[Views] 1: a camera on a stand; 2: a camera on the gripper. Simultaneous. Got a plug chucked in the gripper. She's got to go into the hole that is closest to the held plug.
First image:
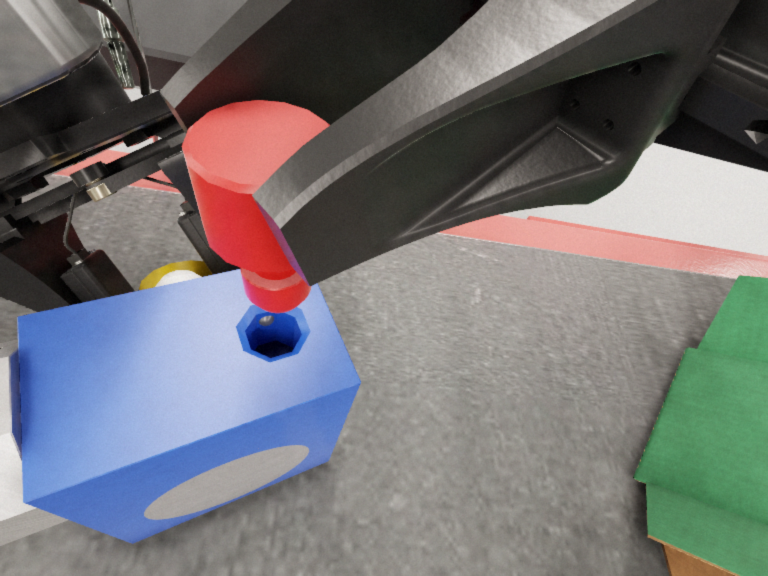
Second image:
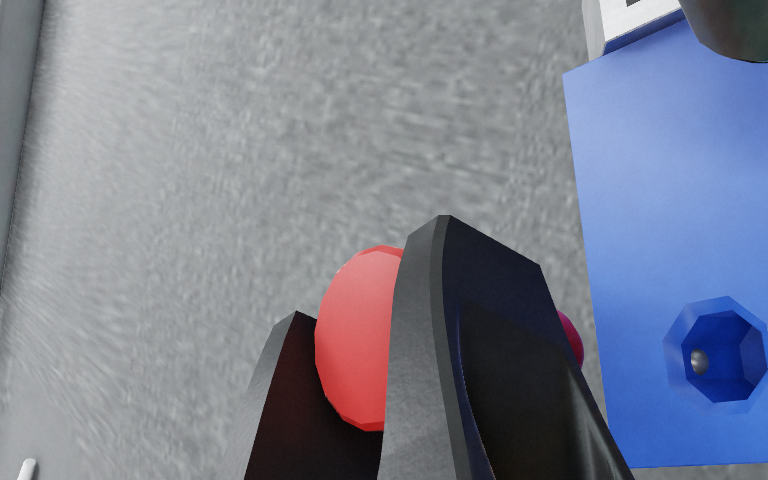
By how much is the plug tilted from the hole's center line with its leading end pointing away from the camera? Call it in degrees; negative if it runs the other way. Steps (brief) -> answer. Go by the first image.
If it were straight, the plug would be seen about 33° from end-on
It's seen about 37° from end-on
Its back end leans 37 - 33 = 4° away from the camera, so its leading end points toward the camera
So: -4
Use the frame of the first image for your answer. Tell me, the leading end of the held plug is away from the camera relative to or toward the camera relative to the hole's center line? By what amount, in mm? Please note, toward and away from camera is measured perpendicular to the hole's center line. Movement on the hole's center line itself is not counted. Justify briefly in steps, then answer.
The first image: leading end at x=279, y=293, hole at x=273, y=329
The second image: leading end at x=555, y=354, hole at x=716, y=356
Let g be the gap along the axis, d the offset away from the first image's camera, and s the offset to the right in the first image
s ≈ 1.4 mm
In the first image it looks 8.9 mm out along the axis: 0.48 g + 0.88 d - 0.01 s = 8.9
In the second image it looks 26.3 mm out along the axis: 0.51 g - 0.84 d + 0.16 s = 26.3
Solving: g = 35.7 mm, d = -9.4 mm
So: 9.4 mm toward
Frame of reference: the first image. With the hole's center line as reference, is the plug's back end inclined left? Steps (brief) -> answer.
Leading end at x=279, y=293
30 mm back along its center line: x=270, y=201
If it were straight, that would be at x=281, y=208
The difference has a component of 11.1 px left
At about 5.31 px/mm, that's 11.1 / 5.31 = 2.1 mm
Its back end leans asin(2.1 / 30) = 4° that way, so its leading end points right
So: Yes
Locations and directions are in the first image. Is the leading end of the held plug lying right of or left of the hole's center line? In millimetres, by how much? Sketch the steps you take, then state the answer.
Leading end at x=279, y=293, hole at x=273, y=329
Gap along the axis ≈ 35.6 mm
Pushed straight in, it lands at x=277, y=355
Its miss has a component of 4.4 px right
Scale that way ≈ 3.21 px/mm
Offset = 4.4 / 3.21 = 1.4 mm
So: 1.4 mm right
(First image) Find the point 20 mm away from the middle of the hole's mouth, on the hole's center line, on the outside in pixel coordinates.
x=273, y=295
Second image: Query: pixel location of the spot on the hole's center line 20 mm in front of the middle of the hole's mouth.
x=654, y=356
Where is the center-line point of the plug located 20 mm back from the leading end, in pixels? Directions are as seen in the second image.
x=479, y=347
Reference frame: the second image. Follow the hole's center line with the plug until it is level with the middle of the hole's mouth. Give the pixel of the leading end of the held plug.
x=672, y=354
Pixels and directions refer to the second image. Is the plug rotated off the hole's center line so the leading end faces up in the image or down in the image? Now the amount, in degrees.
3° down
